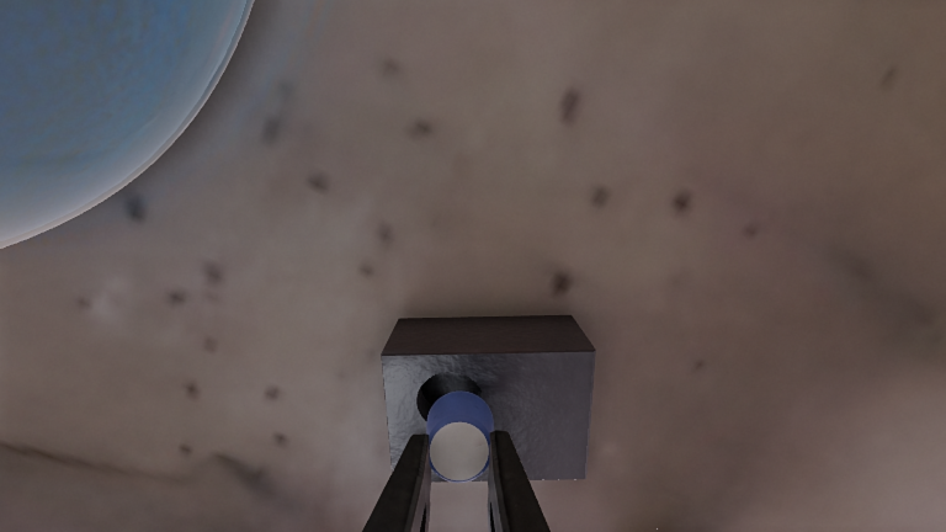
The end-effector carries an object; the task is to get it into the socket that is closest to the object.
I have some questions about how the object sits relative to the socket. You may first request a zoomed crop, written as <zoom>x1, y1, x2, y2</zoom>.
<zoom>360, 340, 530, 510</zoom>
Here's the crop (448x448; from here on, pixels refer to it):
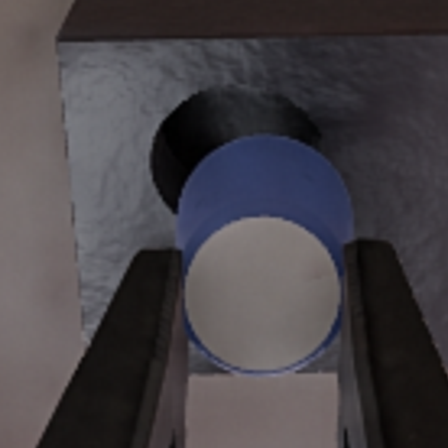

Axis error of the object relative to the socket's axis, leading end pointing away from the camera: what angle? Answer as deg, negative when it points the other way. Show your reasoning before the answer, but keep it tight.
Leading end at (264, 220)
10 mm back along its center line: (263, 265)
If it were straight, that would be at (261, 286)
The difference has a component of 19.4 px toward the camera
At about 8.25 px/mm, that's 19.4 / 8.25 = 2.4 mm
Its rear end leans asin(2.4 / 10) = 14° that way, so its leading end points away from the camera
Answer: 14

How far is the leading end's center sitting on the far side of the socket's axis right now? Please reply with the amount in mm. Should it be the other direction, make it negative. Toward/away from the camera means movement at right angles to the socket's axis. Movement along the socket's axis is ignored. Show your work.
Leading end at (264, 220), socket at (238, 163)
Gap along the axis ≈ 7.1 mm
Pushed straight in, it lands at (266, 180)
Its miss has a component of 14.8 px away from the camera
Scale that way ≈ 7.27 px/mm
Offset = 14.8 / 7.27 = 2.0 mm
Answer: 2.0

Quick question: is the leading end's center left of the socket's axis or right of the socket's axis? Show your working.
Leading end at (264, 220), socket at (238, 163)
Gap along the axis ≈ 7.1 mm
Pushed straight in, it lands at (266, 180)
Its miss has a component of 29.7 px right
Scale that way ≈ 8.36 px/mm
Offset = 29.7 / 8.36 = 3.6 mm
Answer: right
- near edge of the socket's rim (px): (243, 85)
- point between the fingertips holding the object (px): (263, 279)
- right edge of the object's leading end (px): (352, 225)
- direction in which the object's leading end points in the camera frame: [-0.02, -0.02, 1.00]
